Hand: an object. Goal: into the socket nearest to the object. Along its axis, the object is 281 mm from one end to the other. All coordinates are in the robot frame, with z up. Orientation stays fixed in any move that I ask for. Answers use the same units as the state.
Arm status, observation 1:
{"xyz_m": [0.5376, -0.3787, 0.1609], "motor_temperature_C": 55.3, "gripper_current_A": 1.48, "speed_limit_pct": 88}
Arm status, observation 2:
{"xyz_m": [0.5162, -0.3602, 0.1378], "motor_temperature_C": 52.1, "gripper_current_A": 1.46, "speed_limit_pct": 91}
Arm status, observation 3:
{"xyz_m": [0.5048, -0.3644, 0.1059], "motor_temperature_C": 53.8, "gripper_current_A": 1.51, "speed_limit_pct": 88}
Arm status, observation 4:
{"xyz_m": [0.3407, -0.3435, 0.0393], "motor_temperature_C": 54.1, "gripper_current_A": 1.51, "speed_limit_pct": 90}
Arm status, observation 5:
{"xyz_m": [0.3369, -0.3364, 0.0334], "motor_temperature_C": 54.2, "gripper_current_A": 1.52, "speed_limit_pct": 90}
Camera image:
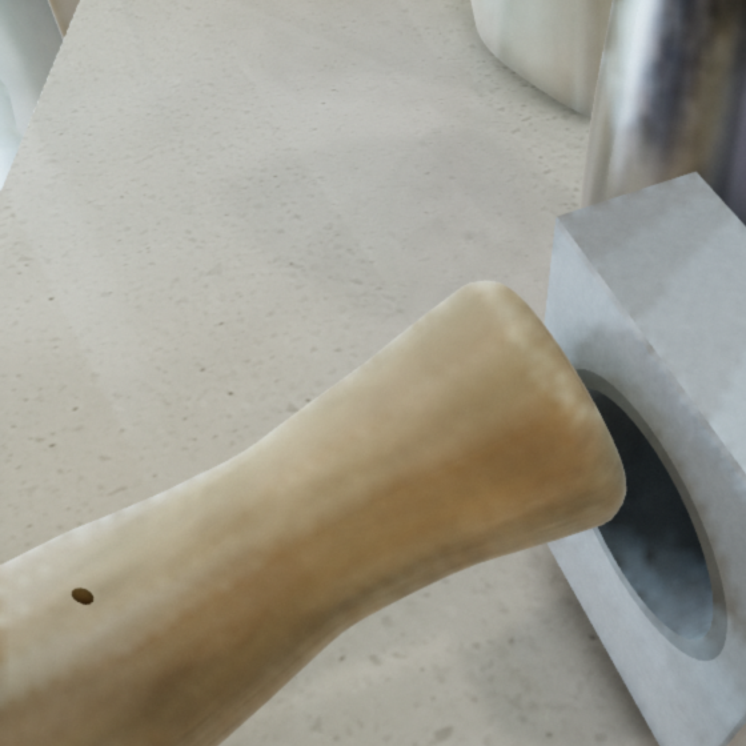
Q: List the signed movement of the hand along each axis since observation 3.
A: [-0.1679, 0.0280, -0.0725]
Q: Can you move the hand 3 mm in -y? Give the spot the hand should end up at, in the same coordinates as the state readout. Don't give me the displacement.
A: [0.3369, -0.3394, 0.0334]
